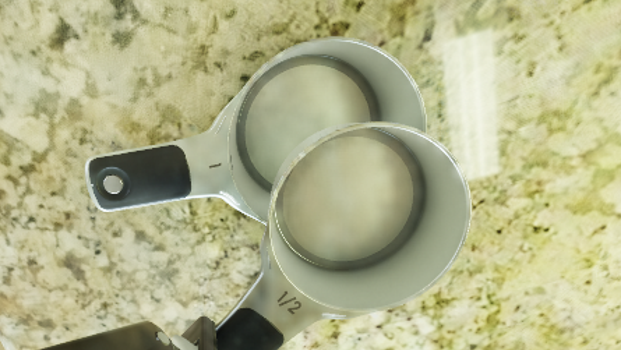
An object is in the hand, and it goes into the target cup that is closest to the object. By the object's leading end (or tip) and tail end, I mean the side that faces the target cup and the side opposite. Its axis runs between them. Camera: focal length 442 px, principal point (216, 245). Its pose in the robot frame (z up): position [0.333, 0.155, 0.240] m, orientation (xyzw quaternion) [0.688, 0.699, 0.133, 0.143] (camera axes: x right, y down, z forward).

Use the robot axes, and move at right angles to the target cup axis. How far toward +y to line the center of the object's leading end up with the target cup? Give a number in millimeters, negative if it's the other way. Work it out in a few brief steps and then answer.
Move to the right ≈ -9.6 mm, along [-0.01, 1.00, 0.00]
Move toward the bottom of the picture ≈ -22.0 mm, along [1.00, 0.01, 0.00]
y: -9.6 × 1.0 + -22.0 × 0.01 = -9.8 mm
Answer: -9.8
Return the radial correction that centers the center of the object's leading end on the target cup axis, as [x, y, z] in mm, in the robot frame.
[-21.9, -9.9, 0.0]
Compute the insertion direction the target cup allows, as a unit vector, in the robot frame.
[0.00, 0.00, -1.00]
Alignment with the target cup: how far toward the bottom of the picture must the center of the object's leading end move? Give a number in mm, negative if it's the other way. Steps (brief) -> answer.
Leading end at (346, 201), target cup at (325, 147)
Gap along the axis ≈ 8.0 mm
Pushed straight in, it lands at (342, 196)
Its miss has a component of 49.3 px toward the bottom of the picture
Scale that way ≈ 2.24 px/mm
Offset = 49.3 / 2.24 = 22.0 mm
Answer: -22.0
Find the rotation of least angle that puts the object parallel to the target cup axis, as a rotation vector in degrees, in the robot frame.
[-2, 2, 0]
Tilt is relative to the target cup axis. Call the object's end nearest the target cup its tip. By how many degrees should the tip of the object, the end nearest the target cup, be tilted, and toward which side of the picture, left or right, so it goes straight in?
2° to the left
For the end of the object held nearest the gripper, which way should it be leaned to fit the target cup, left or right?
right
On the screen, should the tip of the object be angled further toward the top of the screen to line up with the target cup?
Yes
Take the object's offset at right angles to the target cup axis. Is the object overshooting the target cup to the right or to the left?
right
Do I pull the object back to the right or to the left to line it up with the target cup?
left
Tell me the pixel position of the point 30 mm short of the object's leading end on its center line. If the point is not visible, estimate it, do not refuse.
(364, 221)
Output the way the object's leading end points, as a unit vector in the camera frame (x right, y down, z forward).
[0.06, -0.34, 0.94]
